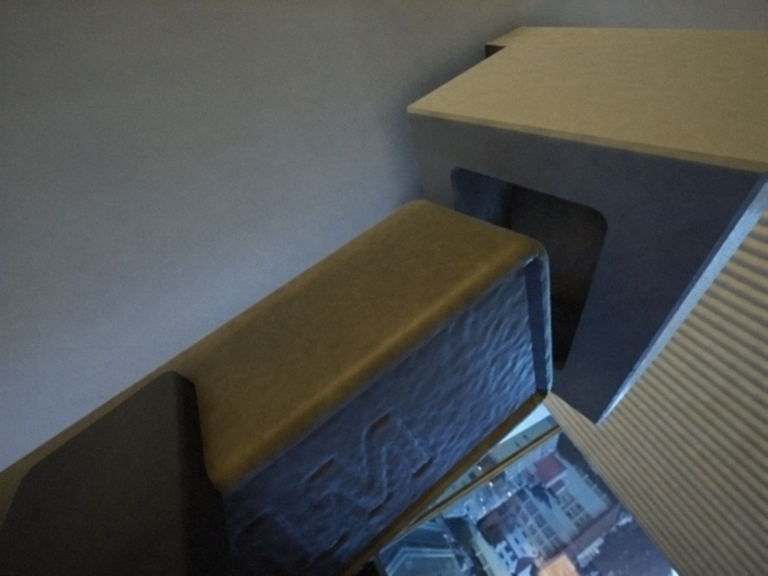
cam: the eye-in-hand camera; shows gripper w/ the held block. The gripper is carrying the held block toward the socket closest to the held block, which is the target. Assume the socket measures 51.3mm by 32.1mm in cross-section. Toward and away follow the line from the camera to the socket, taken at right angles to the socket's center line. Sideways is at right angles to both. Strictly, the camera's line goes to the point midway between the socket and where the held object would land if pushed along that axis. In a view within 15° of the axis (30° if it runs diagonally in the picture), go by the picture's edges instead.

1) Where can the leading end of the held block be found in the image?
(496, 294)
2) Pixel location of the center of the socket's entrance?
(511, 280)
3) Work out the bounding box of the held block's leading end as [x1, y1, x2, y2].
[432, 198, 557, 385]
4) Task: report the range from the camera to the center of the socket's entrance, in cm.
7.8 cm
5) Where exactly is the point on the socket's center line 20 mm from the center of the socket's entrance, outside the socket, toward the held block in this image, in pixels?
(450, 335)
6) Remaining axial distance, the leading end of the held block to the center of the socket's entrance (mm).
5 mm
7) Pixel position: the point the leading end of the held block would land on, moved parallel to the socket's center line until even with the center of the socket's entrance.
(511, 281)
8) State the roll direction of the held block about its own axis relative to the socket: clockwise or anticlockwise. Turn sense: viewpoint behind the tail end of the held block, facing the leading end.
anticlockwise
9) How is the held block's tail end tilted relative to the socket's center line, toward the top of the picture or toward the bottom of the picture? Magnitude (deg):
3° up
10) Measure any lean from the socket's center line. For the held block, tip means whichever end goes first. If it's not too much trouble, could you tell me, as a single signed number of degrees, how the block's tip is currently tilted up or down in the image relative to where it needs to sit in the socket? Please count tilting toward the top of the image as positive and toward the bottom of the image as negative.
-3°
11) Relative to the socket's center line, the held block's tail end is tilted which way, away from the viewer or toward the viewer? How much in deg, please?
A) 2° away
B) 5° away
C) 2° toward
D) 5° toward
A
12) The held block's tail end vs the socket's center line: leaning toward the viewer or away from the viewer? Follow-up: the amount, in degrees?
2° away
